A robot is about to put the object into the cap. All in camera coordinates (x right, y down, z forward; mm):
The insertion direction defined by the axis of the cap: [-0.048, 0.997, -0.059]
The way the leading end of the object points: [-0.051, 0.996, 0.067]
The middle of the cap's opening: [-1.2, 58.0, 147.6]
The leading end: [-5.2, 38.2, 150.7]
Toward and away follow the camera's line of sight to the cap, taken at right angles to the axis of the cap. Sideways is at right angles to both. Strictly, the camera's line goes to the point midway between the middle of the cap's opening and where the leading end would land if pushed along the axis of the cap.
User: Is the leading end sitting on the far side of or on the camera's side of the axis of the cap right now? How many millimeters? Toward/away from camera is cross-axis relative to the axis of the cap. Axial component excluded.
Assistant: far side, 2 mm
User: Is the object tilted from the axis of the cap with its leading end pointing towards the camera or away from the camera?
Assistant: away
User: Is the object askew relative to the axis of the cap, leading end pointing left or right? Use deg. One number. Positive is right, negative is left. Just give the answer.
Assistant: -0.1
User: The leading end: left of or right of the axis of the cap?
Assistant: left
